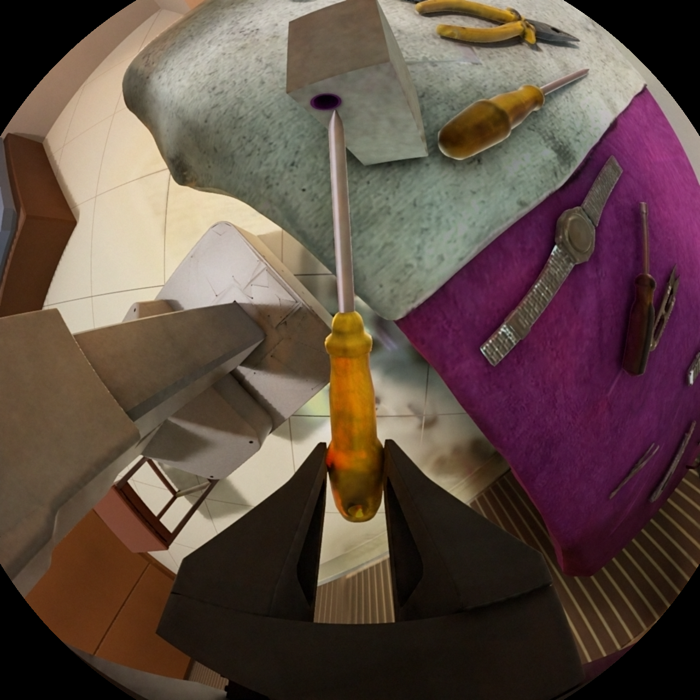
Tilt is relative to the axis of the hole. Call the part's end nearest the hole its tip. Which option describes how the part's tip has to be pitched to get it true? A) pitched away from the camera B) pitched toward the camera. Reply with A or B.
A
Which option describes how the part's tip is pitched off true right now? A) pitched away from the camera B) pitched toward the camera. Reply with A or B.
B
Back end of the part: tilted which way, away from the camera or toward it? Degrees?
Away from the camera, 4.3°
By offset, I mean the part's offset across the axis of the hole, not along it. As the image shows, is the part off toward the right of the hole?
Yes
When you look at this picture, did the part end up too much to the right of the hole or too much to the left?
right
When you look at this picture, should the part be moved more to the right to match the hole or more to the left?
left
